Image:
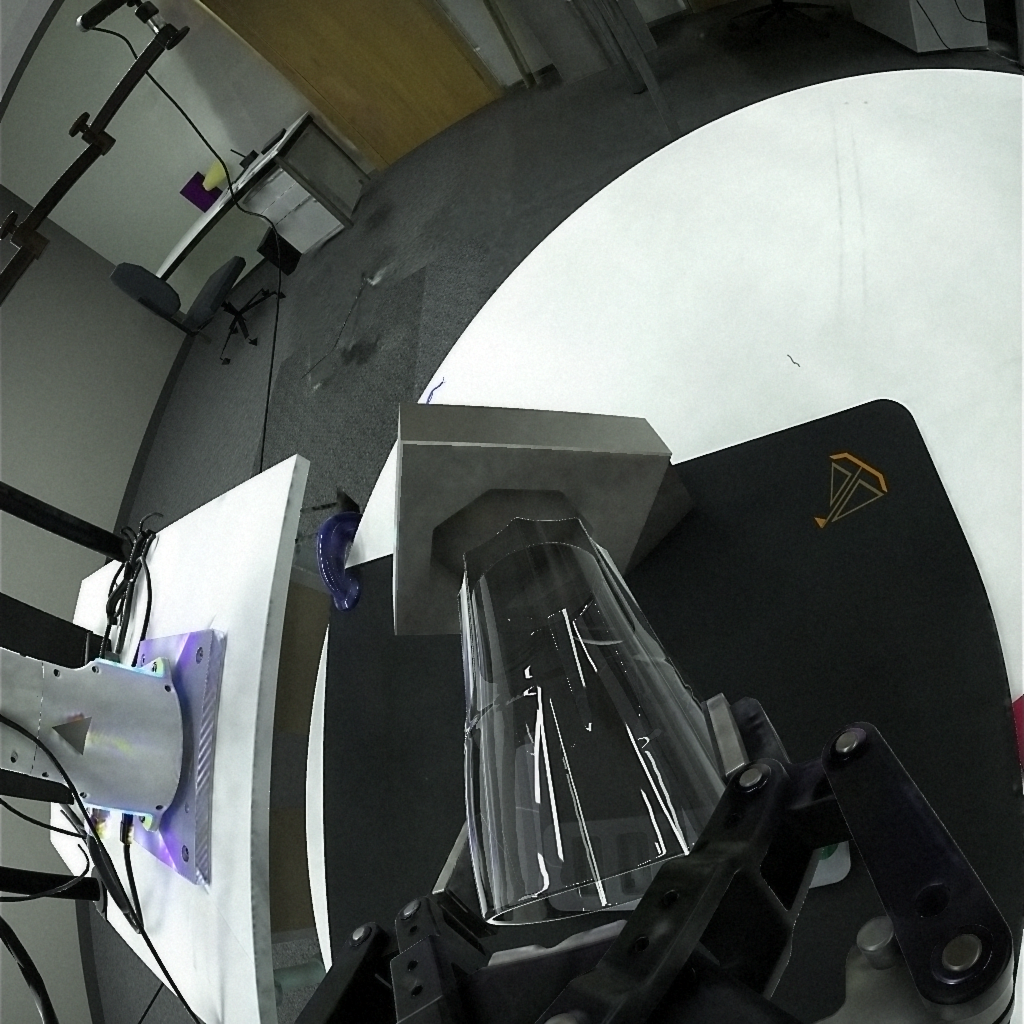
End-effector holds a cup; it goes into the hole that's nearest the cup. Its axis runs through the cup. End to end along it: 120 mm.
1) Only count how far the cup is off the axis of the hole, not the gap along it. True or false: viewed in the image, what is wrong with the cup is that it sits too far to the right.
True
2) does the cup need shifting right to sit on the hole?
no
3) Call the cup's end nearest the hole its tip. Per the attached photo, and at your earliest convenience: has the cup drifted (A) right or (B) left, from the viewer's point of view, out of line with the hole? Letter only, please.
A
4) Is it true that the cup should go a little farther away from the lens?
No
